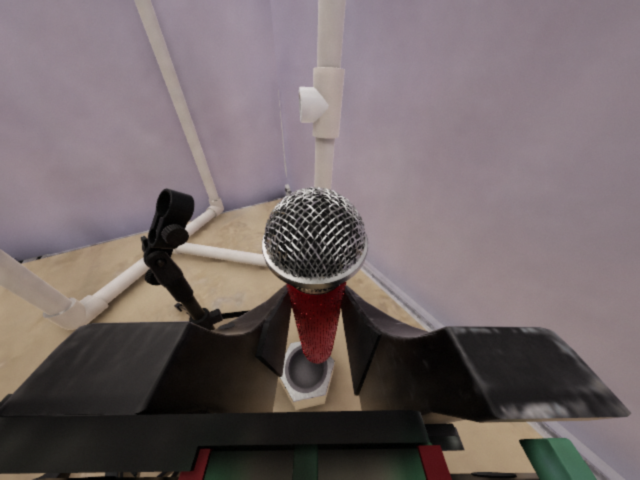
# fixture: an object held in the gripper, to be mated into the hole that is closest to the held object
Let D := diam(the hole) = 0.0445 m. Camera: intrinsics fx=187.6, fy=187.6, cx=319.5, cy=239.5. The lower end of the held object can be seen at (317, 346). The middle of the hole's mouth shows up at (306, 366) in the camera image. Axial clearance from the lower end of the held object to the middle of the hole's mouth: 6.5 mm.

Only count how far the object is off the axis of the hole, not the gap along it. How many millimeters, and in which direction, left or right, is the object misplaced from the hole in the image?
15.3 mm, right

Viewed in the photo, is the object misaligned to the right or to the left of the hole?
Right

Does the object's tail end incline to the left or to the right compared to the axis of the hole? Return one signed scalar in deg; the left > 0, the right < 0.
1.1

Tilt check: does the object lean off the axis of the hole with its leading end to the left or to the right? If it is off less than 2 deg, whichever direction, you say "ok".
ok

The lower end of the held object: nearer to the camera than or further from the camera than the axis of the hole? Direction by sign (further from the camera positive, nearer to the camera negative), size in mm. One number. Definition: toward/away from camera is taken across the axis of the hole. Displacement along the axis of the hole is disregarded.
19.4

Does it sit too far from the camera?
Yes.

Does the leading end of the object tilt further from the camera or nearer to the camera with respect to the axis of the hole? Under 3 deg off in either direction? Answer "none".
further

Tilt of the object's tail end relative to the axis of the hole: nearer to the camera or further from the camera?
nearer
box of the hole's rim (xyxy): [288, 347, 324, 388]
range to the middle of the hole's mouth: 28.2 cm
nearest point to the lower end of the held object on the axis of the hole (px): (306, 364)
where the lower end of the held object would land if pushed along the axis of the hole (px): (317, 348)
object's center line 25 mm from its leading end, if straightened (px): (317, 337)
